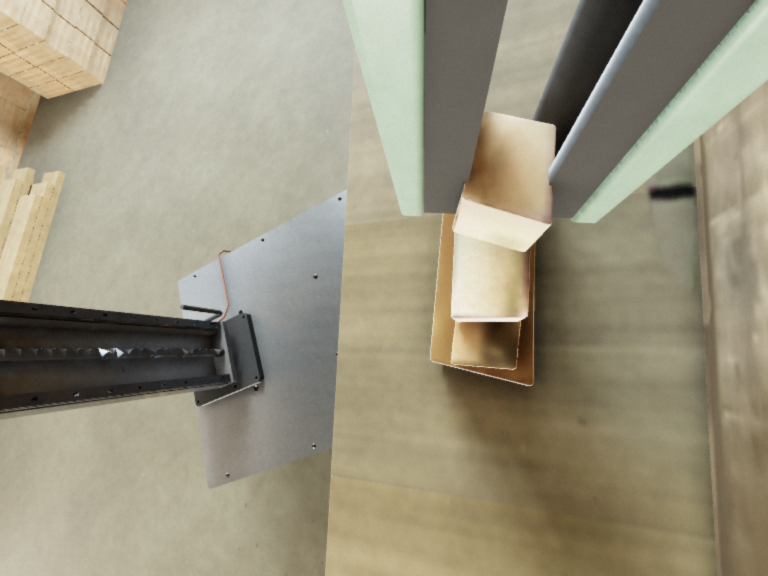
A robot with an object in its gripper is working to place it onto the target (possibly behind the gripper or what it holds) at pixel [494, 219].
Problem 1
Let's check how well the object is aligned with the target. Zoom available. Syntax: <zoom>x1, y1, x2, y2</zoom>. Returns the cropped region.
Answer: <zoom>350, 100, 660, 410</zoom>
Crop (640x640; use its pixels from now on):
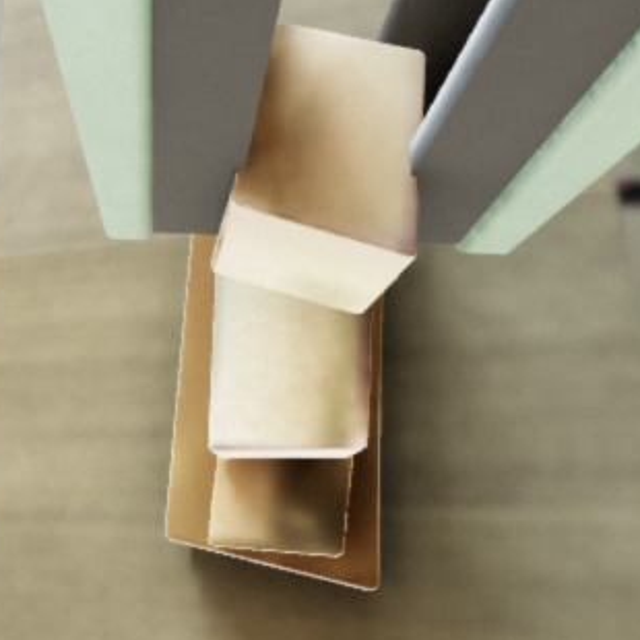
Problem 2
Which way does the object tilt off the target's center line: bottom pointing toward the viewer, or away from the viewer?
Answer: Toward
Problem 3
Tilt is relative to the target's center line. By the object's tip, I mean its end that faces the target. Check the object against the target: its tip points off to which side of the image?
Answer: Left
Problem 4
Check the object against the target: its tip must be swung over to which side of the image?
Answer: Right
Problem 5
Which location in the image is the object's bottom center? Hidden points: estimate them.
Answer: (300, 211)
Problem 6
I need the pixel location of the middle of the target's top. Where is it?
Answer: (298, 246)
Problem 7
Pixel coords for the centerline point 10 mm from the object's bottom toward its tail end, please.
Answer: (326, 145)
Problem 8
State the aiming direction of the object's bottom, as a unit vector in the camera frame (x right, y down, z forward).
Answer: [0.12, 0.30, 0.95]
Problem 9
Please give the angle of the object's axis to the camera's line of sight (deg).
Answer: 35°
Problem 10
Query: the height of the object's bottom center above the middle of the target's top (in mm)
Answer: 8.7 mm
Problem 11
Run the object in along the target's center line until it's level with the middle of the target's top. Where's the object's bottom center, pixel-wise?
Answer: (297, 246)
